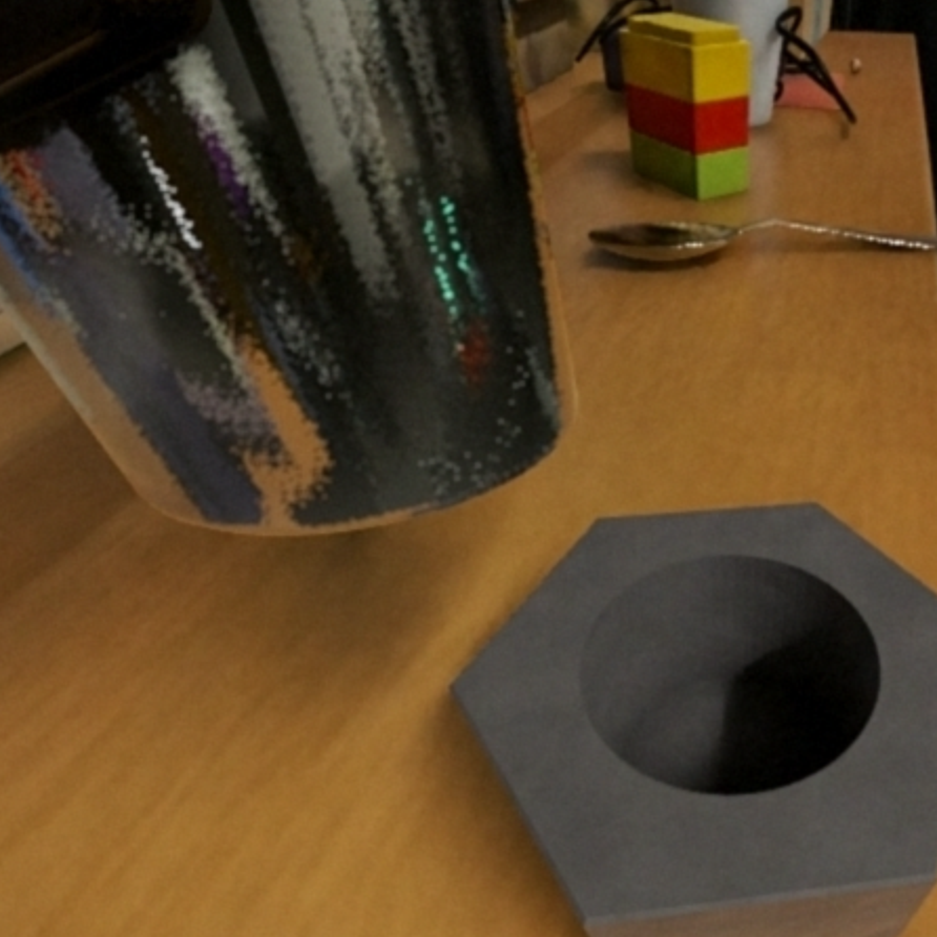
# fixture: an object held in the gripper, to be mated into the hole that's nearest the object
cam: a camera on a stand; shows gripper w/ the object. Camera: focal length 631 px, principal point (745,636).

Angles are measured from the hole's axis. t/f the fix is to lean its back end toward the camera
true
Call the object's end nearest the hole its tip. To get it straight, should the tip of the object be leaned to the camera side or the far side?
Lean it 7° to the far side.
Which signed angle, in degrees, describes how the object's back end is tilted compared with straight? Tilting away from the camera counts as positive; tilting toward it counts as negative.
+7°
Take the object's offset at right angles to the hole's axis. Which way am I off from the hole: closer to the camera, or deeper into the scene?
Deeper into the scene.
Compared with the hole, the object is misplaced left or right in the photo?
Left
